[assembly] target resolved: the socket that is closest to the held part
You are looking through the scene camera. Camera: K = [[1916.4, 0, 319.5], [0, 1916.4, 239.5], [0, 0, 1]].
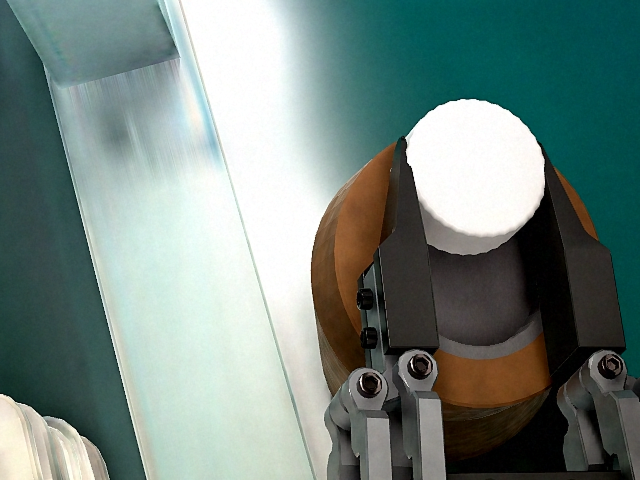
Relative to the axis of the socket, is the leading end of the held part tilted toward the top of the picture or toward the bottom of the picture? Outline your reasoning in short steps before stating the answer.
Leading end at (459, 186)
10 mm back along its center line: (471, 173)
If it were straight, that would be at (474, 175)
The difference has a component of 2.1 px toward the top of the picture
At about 3.83 px/mm, that's 2.1 / 3.83 = 0.5 mm
Its rear end leans asin(0.5 / 10) = 3° that way, so its leading end points toward the bottom of the picture
Final answer: down
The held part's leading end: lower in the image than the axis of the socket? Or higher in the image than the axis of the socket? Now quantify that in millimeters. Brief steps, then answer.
Leading end at (459, 186), socket at (473, 263)
Gap along the axis ≈ 4.1 mm
Pushed straight in, it lands at (453, 191)
Its miss has a component of 71.0 px toward the top of the picture
Scale that way ≈ 3.77 px/mm
Offset = 71.0 / 3.77 = 18.8 mm
Final answer: higher, 18.8 mm
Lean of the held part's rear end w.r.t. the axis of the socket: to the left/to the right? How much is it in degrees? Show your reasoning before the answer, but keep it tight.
Leading end at (459, 186)
10 mm back along its center line: (471, 173)
If it were straight, that would be at (474, 175)
The difference has a component of 2.2 px to the left
At about 3.74 px/mm, that's 2.2 / 3.74 = 0.6 mm
Its rear end leans asin(0.6 / 10) = 3° that way, so its leading end points to the right
Final answer: left, 3 deg
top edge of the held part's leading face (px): (456, 119)
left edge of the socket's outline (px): (394, 257)
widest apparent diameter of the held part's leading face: 145 px
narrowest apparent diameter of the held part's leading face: 128 px
